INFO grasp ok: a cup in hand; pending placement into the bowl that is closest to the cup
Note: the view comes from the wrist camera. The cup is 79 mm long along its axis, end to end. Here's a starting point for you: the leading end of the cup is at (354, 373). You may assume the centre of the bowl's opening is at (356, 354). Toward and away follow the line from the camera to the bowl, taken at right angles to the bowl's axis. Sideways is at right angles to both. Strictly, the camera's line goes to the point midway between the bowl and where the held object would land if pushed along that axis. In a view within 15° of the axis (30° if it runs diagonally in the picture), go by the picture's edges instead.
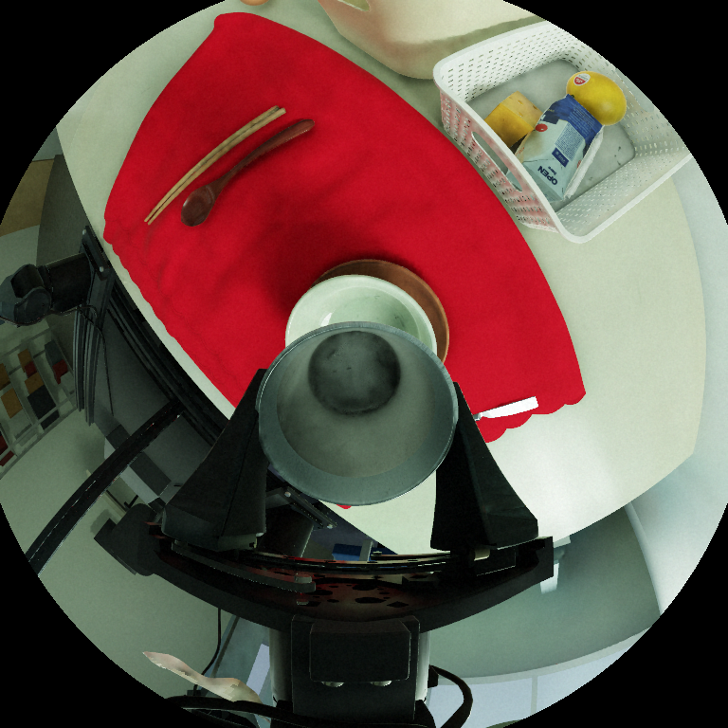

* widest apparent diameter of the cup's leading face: 88 px
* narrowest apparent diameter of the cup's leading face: 85 px
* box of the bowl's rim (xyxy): [288, 280, 432, 414]
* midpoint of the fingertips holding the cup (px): (357, 389)
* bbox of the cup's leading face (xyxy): [310, 329, 398, 414]
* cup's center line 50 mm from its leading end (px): (356, 401)
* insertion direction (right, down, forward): [0.19, -0.45, 0.87]
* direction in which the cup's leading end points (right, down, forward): [-0.05, -0.22, 0.97]
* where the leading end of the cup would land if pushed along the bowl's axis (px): (366, 346)
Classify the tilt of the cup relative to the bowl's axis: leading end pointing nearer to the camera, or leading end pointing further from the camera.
further
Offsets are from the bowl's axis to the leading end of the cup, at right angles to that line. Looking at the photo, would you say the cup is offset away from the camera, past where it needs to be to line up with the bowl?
No
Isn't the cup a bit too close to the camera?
Yes
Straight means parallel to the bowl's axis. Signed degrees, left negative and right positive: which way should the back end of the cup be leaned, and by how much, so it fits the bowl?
-7°
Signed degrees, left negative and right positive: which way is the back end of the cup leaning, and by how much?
+7°
